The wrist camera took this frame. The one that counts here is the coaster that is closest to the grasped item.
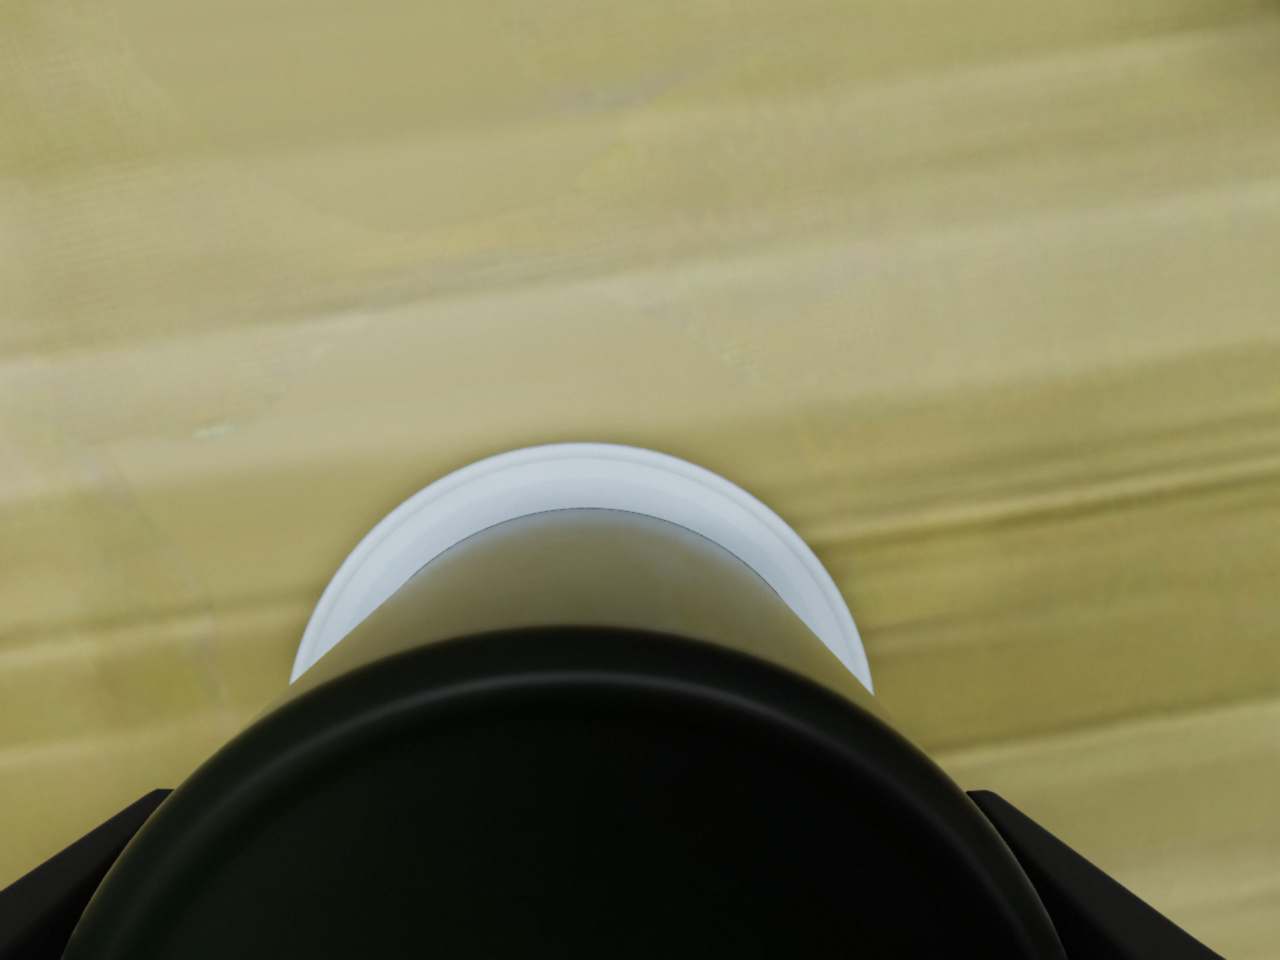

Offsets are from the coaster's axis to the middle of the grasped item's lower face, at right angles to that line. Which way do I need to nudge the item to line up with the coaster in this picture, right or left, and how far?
Left, 0.7 mm
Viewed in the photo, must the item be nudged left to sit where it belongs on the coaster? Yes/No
Yes
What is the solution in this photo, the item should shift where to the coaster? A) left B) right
A
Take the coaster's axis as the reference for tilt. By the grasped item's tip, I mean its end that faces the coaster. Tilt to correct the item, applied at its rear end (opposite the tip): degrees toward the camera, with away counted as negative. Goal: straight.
3°
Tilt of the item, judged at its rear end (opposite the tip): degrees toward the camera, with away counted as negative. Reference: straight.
-3°
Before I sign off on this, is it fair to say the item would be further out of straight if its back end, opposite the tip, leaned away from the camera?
Yes
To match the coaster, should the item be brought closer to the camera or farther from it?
Closer
